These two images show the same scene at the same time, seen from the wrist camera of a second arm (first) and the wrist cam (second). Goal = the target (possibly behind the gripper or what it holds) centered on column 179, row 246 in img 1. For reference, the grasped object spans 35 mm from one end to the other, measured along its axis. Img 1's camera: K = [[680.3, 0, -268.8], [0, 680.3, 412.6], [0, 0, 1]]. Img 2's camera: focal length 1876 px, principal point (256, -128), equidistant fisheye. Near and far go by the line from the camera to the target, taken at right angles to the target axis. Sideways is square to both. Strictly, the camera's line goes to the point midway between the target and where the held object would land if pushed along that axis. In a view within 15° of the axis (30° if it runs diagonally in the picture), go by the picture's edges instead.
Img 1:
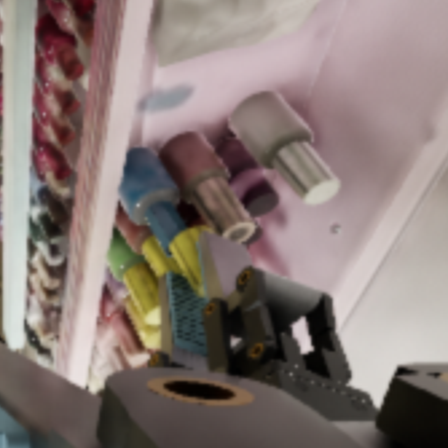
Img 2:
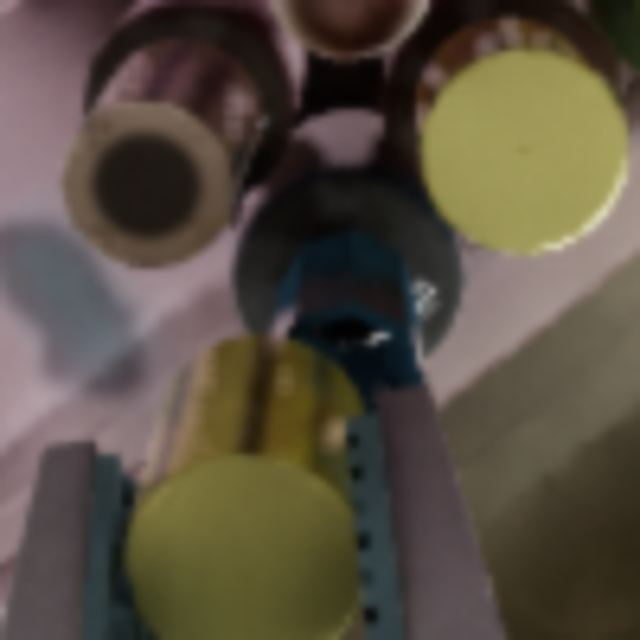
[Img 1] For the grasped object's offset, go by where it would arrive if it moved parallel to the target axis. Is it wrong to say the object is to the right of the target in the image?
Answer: No
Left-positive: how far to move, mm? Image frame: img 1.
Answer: 6.0 mm
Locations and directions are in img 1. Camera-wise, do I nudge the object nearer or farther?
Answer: farther
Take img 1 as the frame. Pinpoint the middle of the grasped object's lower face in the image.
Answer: (190, 240)
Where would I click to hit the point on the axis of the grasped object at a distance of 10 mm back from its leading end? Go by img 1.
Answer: (197, 252)
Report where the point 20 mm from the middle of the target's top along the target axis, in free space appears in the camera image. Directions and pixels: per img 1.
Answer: (193, 270)
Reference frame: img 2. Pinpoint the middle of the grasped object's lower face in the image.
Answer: (261, 432)
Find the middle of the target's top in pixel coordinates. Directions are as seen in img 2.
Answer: (345, 378)
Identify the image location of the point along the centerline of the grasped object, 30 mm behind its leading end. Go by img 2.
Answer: (249, 545)
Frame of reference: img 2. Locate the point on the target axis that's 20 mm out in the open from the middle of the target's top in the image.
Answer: (344, 445)
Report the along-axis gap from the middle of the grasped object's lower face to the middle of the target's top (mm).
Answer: 5.0 mm
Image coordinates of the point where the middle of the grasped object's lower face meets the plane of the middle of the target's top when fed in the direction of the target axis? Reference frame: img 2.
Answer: (264, 416)
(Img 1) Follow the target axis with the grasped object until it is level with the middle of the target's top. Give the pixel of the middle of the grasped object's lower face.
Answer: (186, 234)
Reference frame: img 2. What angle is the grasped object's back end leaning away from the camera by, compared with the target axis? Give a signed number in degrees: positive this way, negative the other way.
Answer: -1
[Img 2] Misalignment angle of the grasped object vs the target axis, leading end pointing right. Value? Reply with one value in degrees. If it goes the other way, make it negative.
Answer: -1
